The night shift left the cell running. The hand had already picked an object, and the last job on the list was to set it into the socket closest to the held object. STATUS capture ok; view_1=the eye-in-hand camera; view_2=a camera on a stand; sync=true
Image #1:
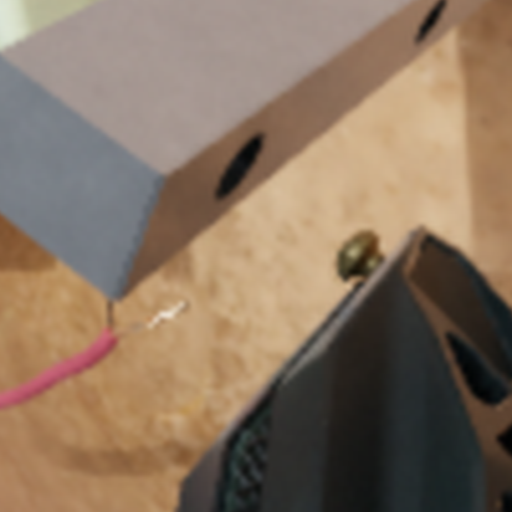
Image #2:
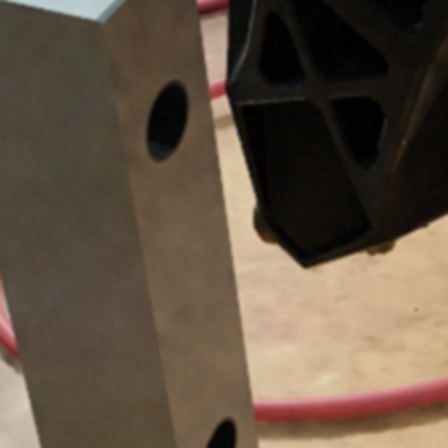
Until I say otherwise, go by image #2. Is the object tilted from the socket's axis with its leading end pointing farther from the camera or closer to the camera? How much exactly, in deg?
Farther, 1.6°
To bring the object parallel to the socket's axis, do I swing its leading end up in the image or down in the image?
Up
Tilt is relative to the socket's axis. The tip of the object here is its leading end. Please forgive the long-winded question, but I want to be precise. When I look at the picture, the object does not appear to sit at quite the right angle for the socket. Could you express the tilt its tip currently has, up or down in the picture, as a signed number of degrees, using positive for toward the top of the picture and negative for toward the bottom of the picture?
-1.7°
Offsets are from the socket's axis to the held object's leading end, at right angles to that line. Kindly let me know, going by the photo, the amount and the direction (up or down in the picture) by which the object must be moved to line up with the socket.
Up, 5.9 mm
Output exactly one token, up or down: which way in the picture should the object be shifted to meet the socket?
up
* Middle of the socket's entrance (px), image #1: (240, 166)
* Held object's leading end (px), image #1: (344, 245)
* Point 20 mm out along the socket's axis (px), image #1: (412, 286)
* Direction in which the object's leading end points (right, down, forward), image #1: [-0.80, -0.56, 0.20]
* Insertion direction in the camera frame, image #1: [-0.82, -0.54, 0.17]
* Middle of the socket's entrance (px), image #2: (167, 121)
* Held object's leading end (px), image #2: (259, 210)
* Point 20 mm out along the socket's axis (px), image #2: (357, 169)
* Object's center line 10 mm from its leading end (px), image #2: (357, 233)
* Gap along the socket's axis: 11.7 mm
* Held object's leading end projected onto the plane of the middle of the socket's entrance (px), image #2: (152, 181)
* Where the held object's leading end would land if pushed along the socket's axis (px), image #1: (249, 179)
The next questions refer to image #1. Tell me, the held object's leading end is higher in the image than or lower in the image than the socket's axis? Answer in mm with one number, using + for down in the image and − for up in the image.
+0.5
